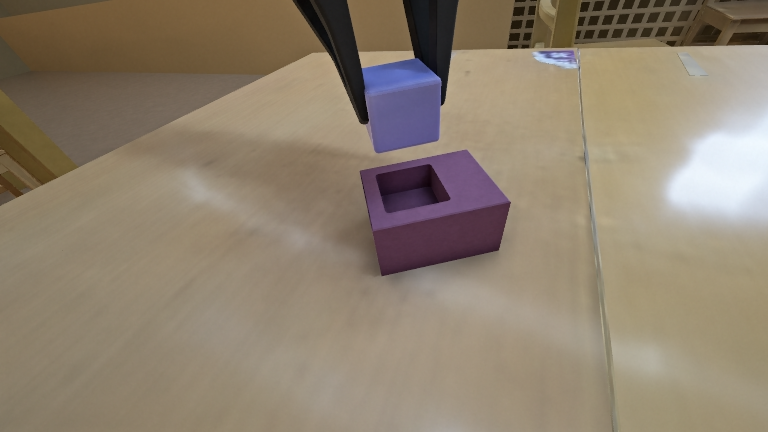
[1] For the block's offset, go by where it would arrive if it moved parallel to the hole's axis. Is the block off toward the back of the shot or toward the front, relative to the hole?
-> Toward the back
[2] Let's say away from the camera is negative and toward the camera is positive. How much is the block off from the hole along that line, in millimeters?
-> -5.2 mm
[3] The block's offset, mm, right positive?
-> -3.1 mm
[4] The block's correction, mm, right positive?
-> 3.1 mm
